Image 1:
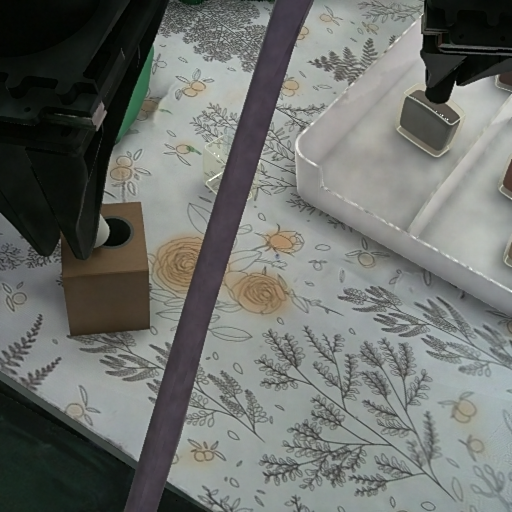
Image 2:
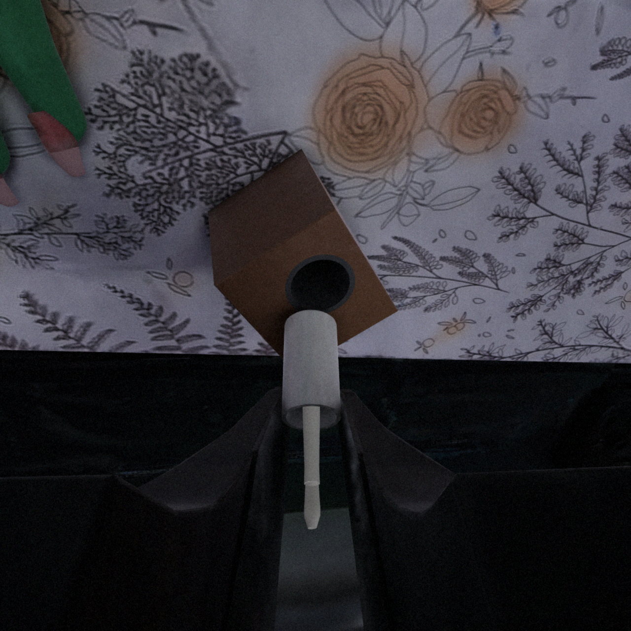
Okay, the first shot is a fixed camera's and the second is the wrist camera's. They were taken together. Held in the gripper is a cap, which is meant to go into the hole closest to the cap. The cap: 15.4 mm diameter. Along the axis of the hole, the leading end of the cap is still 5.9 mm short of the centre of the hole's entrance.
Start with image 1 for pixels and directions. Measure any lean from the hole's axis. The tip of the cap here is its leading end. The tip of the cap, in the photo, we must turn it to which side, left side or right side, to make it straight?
left

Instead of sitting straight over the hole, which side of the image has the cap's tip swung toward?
Right

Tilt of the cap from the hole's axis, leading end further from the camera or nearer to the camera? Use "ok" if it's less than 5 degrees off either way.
further

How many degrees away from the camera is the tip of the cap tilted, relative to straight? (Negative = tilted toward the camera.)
7.8°

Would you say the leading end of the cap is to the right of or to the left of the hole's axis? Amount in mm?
8 mm left

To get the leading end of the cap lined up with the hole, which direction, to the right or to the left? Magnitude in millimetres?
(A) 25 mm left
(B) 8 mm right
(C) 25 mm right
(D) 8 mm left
B

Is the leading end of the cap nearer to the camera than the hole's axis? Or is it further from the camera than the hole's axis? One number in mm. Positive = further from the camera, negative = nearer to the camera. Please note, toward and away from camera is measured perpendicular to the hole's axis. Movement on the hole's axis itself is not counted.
-6
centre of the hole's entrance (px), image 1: [112, 232]
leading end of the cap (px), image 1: [94, 234]
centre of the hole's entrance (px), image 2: [320, 285]
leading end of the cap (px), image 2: [310, 324]
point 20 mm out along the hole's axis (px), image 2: [336, 326]
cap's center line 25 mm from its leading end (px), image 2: [311, 399]
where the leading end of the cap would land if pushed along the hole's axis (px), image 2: [306, 312]
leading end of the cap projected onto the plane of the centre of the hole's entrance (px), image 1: [95, 242]

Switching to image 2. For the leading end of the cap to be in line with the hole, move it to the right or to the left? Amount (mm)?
7 mm right

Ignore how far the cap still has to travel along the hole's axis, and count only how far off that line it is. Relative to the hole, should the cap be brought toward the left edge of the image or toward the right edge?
It should be brought toward the right edge.

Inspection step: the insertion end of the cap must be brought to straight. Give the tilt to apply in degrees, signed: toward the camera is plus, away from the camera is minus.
-11.8°

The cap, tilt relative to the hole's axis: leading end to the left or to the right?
right

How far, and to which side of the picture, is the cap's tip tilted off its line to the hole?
14.5° to the right
